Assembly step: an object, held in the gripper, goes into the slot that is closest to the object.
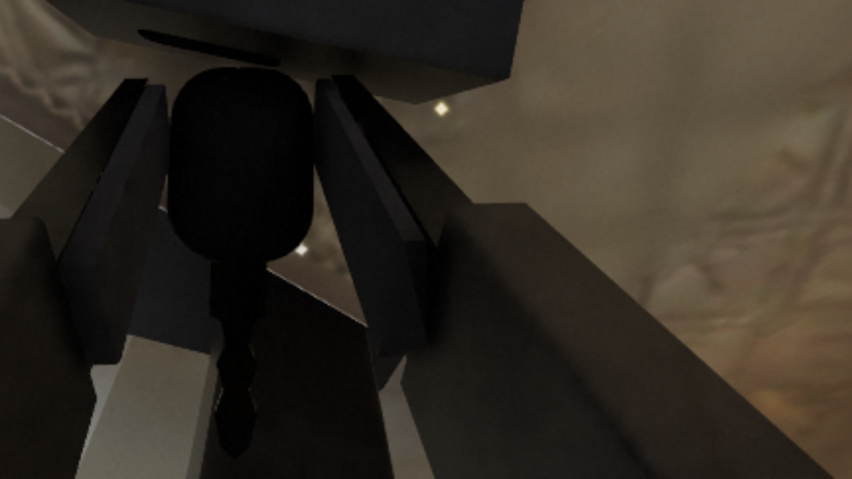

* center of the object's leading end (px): [243, 69]
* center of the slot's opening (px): [209, 49]
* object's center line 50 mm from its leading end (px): [236, 343]
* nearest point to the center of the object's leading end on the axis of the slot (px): [206, 61]
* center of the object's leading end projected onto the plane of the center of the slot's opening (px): [246, 56]
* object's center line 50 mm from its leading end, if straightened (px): [188, 327]

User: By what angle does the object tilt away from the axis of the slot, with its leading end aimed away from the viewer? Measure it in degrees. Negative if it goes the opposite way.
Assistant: 6

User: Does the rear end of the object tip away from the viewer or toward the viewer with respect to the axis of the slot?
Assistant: toward

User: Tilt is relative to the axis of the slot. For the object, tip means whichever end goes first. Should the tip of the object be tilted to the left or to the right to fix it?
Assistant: The tip should be tilted to the right.

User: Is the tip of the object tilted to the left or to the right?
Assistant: The tip is tilted to the left.
